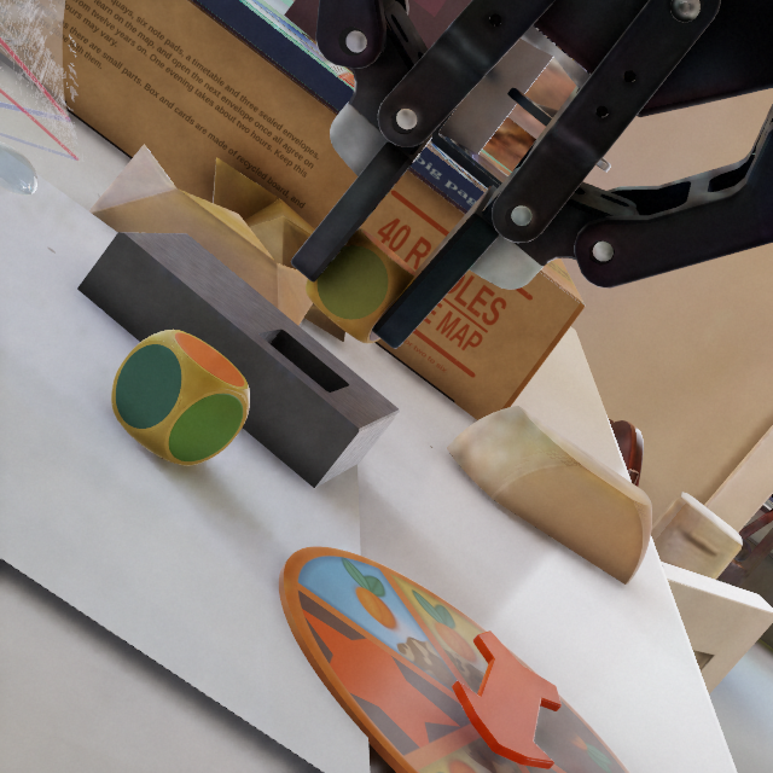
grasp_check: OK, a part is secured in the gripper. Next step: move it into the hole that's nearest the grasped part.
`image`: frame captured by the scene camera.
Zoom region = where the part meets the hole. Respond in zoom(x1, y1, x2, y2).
zoom(220, 240, 420, 440)
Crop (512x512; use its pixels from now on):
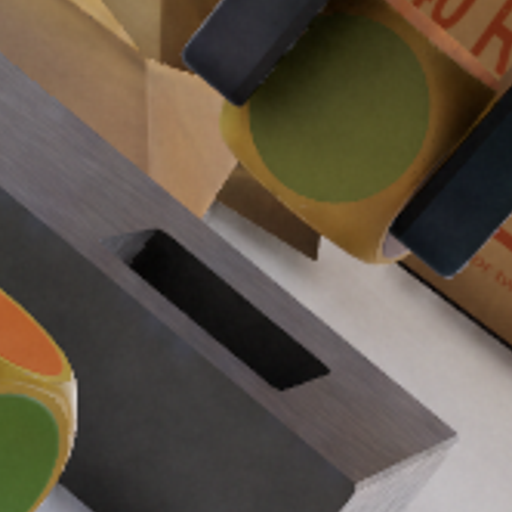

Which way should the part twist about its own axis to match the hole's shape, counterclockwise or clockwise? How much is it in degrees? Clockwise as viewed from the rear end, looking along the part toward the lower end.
6° counterclockwise

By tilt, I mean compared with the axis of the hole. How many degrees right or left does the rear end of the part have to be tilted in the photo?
2° left.

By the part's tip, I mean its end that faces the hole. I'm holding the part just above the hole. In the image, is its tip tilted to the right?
No

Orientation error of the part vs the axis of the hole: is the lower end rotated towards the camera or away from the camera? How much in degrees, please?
3° towards

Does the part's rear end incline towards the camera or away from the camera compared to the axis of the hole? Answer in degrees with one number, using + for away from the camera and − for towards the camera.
3

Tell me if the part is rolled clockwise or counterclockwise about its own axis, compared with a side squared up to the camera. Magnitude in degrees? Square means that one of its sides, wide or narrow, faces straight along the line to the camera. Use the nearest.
15° clockwise
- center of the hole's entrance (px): (217, 307)
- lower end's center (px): (299, 200)
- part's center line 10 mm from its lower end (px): (370, 114)
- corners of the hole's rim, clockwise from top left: (95, 239), (160, 227), (334, 372), (278, 392)
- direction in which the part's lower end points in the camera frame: [-0.64, 0.75, 0.15]
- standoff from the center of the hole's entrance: 12.3 mm
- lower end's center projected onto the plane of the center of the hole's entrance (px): (217, 307)
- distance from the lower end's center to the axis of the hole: 0.1 mm
